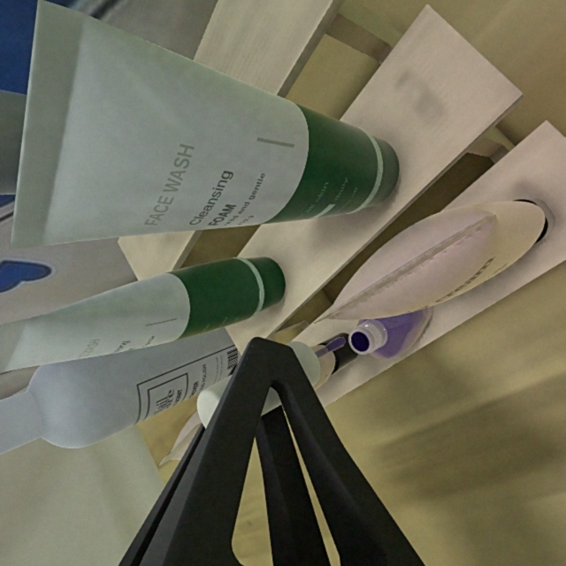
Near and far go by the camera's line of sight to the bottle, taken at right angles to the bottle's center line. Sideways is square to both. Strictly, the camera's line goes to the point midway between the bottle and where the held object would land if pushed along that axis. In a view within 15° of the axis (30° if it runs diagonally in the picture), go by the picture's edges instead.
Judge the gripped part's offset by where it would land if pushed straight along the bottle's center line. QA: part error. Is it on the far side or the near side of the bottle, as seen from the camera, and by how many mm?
Near side, 2.8 mm

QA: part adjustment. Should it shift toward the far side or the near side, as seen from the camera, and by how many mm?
Far side, 2.8 mm

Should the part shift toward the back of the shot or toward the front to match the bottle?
Toward the back

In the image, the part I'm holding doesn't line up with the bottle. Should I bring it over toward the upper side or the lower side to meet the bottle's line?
lower

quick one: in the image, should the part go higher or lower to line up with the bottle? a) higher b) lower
b

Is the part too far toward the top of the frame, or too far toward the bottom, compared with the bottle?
Too far toward the top
